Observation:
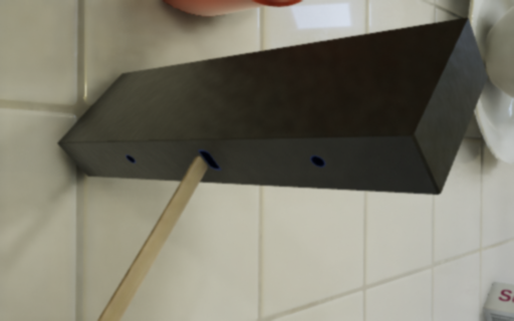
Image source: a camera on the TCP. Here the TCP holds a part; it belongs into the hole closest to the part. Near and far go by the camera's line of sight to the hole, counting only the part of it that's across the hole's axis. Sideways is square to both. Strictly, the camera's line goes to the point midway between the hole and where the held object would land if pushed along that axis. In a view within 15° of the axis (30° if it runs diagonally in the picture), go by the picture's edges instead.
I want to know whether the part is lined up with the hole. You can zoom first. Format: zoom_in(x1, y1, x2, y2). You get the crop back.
zoom_in(110, 110, 250, 250)
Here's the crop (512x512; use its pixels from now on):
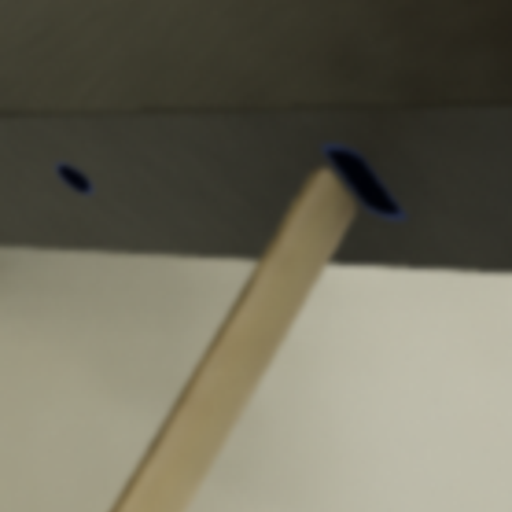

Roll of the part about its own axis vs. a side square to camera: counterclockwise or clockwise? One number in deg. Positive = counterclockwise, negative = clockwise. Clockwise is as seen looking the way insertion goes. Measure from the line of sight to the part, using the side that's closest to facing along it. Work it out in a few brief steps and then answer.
Across its leading end, its midline runs from (319, 163) to (354, 209)
Square to the camera, that would run from (309, 169) to (364, 203)
So it's rolled about 34° clockwise
=> -34

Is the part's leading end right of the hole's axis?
no

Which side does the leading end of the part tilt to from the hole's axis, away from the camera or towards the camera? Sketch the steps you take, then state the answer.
If it were straight, the part would be seen about 62° from end-on
It's seen about 57° from end-on
Its tail end leans 62 - 57 = 5° towards the camera, so its leading end points away from the camera
=> away

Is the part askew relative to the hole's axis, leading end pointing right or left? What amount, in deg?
3 degrees left

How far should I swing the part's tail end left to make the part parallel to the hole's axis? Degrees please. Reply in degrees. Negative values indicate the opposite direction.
3

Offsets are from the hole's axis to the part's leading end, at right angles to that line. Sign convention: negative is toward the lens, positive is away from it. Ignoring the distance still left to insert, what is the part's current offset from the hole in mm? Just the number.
-1.5

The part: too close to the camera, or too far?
Too close

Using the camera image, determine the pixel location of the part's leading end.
(337, 186)

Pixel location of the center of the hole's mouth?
(363, 182)

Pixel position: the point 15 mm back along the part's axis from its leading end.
(251, 323)

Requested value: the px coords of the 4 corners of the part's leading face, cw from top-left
(313, 164), (325, 163), (360, 208), (349, 209)

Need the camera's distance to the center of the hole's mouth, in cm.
17.2 cm

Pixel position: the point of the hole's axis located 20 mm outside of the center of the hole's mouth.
(233, 365)

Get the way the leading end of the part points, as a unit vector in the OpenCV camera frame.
[0.39, -0.71, 0.58]

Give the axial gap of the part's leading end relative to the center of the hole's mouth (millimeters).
2.6

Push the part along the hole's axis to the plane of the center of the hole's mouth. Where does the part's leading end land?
(353, 164)

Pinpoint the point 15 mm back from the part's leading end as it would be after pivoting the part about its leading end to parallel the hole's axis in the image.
(238, 324)

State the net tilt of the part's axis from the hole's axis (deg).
6
